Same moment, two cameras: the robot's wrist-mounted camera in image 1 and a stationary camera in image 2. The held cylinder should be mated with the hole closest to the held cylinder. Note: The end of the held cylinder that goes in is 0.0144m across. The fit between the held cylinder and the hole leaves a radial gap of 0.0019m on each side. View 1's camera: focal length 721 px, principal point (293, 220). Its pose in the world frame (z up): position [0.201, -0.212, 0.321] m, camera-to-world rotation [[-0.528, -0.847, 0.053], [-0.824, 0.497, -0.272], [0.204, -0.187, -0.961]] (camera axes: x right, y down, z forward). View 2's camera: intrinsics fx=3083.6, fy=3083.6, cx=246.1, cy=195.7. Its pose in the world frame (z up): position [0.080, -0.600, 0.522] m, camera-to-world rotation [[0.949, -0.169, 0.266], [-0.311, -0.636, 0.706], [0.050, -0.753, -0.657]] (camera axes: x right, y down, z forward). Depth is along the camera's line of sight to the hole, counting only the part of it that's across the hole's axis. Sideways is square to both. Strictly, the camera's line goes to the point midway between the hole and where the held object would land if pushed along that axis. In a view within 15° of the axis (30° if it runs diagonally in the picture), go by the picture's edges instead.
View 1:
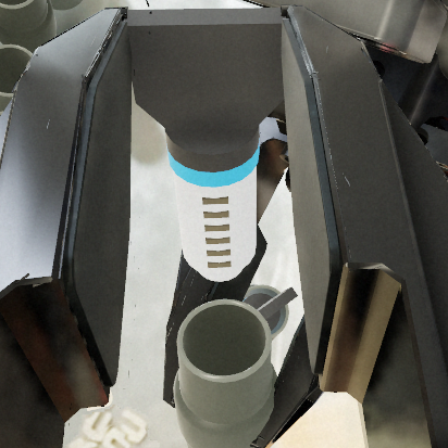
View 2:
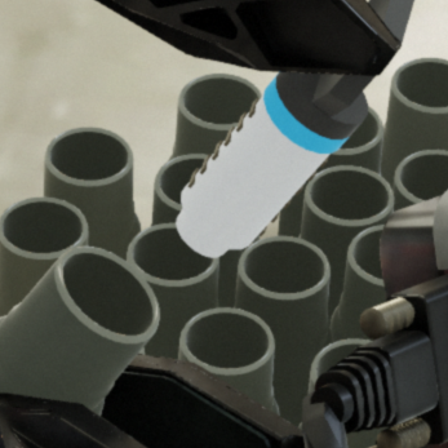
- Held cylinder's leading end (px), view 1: (220, 261)
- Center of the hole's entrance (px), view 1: (224, 337)
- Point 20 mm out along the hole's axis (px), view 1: (221, 285)
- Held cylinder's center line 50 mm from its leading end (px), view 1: (208, 62)
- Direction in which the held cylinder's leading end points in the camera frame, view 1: [-0.04, 0.65, 0.76]
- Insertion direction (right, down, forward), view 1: [-0.05, 0.64, 0.77]
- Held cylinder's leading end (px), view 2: (200, 234)
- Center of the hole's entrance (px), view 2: (109, 291)
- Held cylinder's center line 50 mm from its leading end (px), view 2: (371, 38)
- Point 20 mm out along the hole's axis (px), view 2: (171, 218)
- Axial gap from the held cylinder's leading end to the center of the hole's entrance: 20 mm
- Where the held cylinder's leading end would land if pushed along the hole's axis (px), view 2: (137, 309)
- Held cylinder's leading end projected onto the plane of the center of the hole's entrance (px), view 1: (223, 315)
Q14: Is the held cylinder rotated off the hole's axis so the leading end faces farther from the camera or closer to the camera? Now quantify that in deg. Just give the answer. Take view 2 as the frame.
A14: 0 deg
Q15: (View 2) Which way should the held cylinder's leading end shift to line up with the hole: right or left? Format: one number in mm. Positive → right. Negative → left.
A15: -6
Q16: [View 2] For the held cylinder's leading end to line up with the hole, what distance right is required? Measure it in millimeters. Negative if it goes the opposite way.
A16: -6
